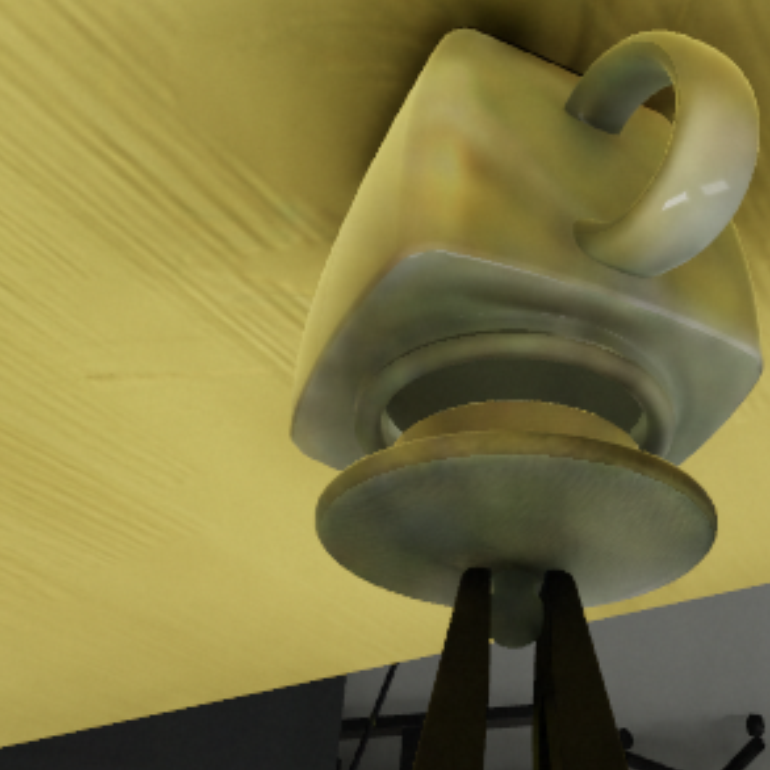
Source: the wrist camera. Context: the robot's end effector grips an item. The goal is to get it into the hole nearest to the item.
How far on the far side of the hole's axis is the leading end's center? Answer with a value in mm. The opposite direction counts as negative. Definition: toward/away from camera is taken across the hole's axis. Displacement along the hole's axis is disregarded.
-1.7
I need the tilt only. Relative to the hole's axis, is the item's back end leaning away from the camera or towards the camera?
Away
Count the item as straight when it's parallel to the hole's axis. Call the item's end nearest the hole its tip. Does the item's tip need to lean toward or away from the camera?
It needs to lean away from the camera.
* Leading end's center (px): [515, 462]
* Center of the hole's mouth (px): [512, 443]
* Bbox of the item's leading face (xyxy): [390, 398, 642, 515]
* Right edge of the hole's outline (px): [650, 443]
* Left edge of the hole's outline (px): [376, 442]
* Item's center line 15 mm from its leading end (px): [514, 560]
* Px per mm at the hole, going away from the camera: 3.6
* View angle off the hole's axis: 57°
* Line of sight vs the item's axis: 63°
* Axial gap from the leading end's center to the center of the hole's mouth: 4.5 mm
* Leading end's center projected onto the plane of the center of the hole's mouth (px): [515, 436]
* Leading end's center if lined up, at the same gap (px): [512, 469]
